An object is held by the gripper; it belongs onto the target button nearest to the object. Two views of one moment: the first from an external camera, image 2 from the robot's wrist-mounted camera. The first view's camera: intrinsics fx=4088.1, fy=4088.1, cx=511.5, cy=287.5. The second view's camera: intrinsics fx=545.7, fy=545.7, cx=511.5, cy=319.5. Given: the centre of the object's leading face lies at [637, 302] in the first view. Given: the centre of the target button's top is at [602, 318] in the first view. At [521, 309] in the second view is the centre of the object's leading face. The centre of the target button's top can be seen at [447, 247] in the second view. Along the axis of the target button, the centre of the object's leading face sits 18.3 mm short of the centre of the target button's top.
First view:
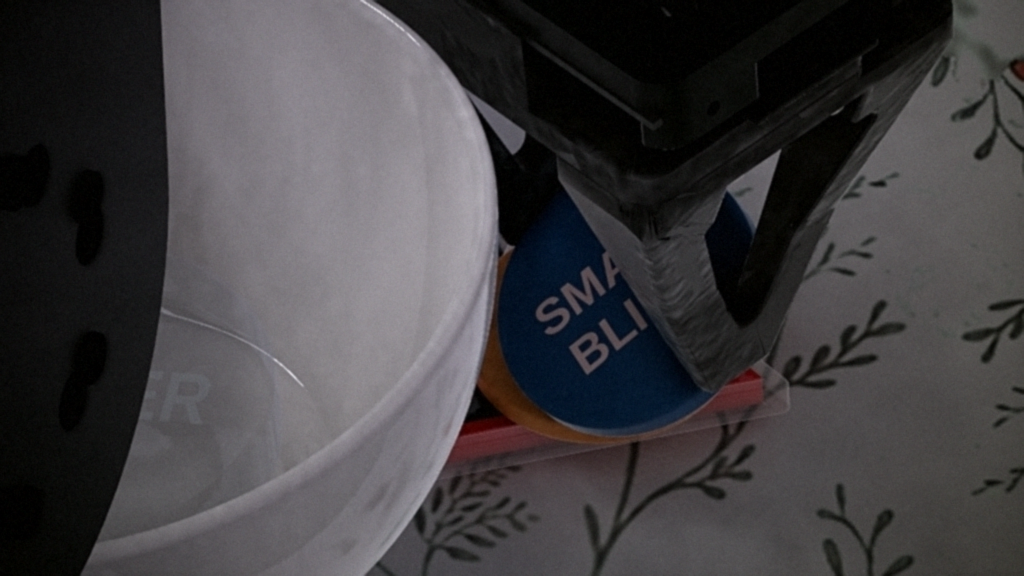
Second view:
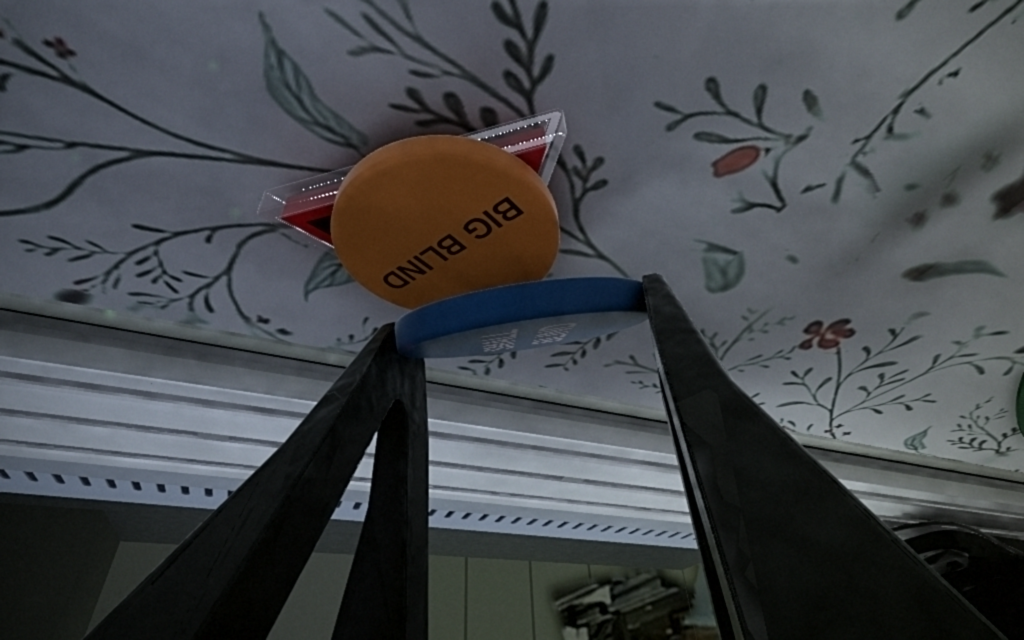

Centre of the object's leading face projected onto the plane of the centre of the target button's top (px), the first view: [643, 373]
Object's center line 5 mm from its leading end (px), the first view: [625, 292]
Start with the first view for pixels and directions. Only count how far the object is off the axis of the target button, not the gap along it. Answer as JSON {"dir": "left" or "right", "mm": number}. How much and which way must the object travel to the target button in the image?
{"dir": "left", "mm": 6.4}
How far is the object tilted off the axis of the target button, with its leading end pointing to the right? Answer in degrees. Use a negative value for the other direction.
23
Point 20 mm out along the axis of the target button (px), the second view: [444, 321]
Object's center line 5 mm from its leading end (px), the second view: [525, 334]
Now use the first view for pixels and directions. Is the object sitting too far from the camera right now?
No
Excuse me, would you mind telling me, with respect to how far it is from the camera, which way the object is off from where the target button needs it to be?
Too near the camera
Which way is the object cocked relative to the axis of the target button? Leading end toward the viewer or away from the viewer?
Away
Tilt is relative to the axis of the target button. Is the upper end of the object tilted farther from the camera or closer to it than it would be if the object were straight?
closer
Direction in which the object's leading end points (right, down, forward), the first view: [0.45, 0.35, 0.82]
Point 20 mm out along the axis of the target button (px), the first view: [594, 241]
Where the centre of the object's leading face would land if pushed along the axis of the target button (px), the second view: [517, 242]
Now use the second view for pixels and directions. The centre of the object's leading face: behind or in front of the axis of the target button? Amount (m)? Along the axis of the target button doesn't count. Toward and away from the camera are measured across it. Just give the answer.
In front, 0.0015 m
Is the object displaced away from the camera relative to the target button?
No
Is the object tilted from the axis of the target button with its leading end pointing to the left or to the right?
Left
